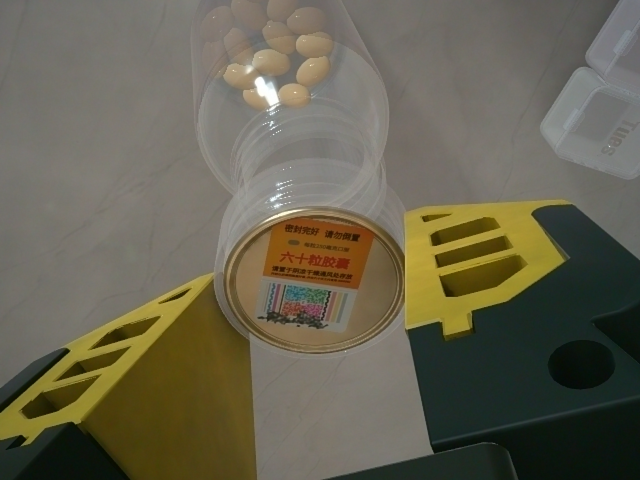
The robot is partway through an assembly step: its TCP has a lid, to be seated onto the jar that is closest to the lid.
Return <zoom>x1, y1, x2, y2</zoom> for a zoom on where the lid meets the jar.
<zoom>160, 90, 460, 390</zoom>
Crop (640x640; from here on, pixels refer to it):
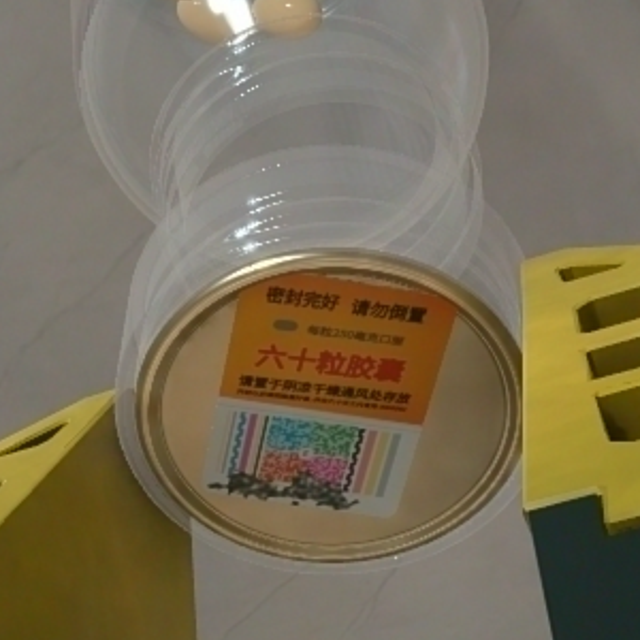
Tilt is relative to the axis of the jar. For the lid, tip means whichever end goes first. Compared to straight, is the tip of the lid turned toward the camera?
No
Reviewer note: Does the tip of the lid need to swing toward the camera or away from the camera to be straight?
The tip needs to swing 5° toward the camera.
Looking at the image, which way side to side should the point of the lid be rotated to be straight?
Left
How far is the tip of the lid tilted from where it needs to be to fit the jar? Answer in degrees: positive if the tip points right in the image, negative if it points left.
+7°
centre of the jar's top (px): (328, 228)
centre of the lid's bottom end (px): (332, 322)
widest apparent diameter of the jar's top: 321 px
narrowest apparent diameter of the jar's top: 261 px
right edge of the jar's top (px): (483, 187)
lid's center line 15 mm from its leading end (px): (334, 420)
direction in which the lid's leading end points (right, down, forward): [-0.02, -0.57, 0.82]
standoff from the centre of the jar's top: 15.5 mm
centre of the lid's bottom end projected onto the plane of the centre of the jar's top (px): (308, 231)
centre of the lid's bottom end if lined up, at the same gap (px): (352, 319)
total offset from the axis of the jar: 2.0 mm
